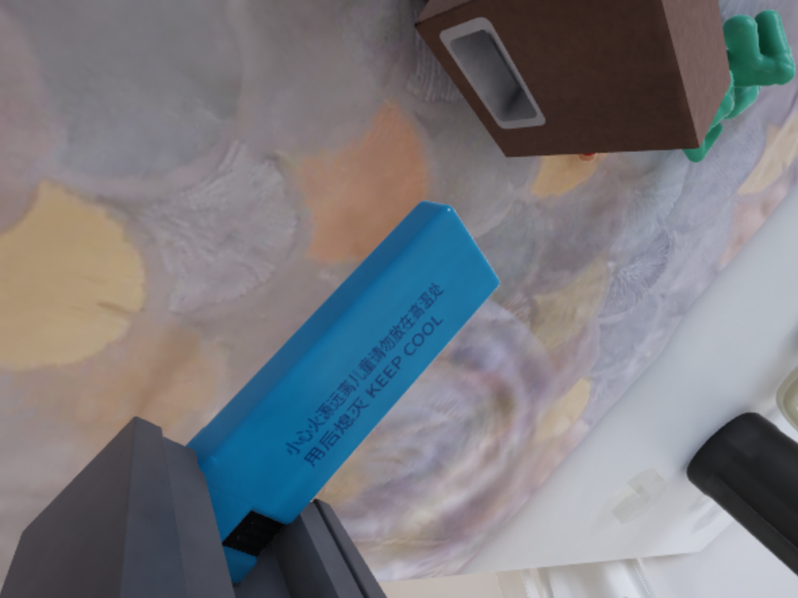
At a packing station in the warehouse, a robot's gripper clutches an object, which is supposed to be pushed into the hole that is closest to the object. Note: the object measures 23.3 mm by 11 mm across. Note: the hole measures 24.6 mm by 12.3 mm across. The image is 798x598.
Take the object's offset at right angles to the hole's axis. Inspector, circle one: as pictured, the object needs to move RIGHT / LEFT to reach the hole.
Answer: Left
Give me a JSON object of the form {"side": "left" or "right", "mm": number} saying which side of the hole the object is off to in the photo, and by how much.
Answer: {"side": "right", "mm": 11}
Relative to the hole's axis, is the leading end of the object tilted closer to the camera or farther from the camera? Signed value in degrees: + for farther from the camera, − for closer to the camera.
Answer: 0
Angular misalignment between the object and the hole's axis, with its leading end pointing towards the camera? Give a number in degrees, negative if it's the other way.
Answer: 0
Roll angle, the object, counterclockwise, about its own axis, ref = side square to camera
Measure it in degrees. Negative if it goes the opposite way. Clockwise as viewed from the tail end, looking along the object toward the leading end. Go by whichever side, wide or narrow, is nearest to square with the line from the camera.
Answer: -35
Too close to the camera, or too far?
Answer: Too close.
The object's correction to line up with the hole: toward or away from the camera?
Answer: Away
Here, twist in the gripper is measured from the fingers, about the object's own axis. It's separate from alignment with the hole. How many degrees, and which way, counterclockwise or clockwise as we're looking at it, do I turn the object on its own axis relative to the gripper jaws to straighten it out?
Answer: 2 degrees clockwise
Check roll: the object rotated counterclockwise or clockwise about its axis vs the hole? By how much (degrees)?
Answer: 3 deg counterclockwise
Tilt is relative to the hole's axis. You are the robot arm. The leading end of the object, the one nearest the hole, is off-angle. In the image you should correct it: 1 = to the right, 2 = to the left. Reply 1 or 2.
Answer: 2
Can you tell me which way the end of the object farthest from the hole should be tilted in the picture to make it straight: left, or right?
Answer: Right
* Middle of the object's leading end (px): x=464, y=241
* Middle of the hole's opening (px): x=494, y=80
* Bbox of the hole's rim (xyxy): [446, 27, 539, 122]
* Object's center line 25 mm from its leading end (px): x=383, y=329
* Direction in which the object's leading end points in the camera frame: [0.66, -0.73, 0.16]
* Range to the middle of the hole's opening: 11.5 cm
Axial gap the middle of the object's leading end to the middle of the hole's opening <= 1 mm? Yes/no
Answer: No
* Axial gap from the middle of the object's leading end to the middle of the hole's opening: 39 mm
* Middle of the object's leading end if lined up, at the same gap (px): x=414, y=221
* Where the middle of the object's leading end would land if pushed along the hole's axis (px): x=545, y=93
